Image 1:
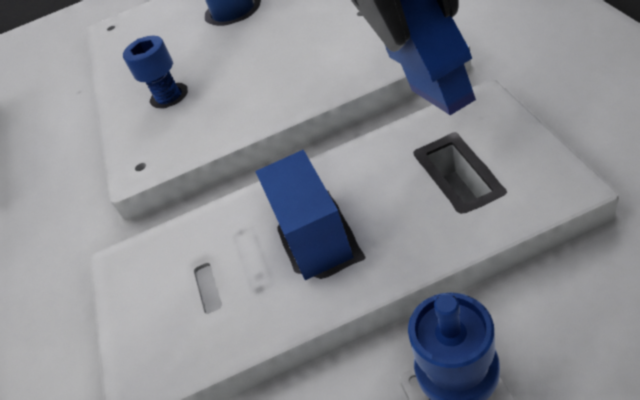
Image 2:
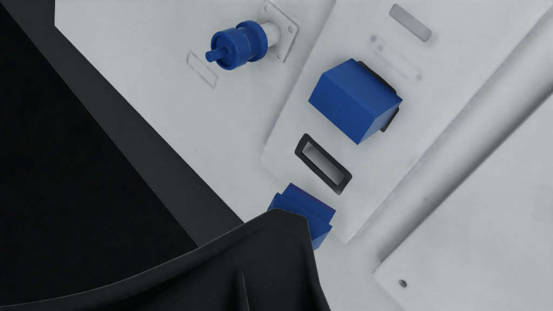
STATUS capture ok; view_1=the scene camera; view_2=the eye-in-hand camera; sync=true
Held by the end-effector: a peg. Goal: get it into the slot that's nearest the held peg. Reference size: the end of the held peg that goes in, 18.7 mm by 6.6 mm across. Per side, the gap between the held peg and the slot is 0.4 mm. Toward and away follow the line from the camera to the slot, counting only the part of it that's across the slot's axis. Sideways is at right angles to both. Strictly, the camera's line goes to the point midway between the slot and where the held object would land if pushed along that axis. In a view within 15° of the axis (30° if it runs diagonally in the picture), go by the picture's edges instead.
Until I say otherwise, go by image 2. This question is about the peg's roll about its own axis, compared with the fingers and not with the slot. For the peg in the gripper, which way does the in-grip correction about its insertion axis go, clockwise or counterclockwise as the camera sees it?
clockwise
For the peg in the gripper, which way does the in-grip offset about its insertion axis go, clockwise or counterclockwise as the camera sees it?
counterclockwise
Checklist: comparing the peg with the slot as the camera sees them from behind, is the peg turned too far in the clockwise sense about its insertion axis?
No
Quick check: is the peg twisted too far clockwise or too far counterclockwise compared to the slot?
counterclockwise
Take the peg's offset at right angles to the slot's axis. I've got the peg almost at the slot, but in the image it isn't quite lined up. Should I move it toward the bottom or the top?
top
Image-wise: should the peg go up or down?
Up
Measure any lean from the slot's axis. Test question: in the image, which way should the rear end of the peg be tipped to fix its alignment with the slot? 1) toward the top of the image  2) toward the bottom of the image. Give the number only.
1
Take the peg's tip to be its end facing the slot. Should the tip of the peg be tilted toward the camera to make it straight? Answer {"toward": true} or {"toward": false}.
{"toward": true}
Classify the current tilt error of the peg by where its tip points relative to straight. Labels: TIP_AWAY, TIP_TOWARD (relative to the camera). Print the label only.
TIP_AWAY
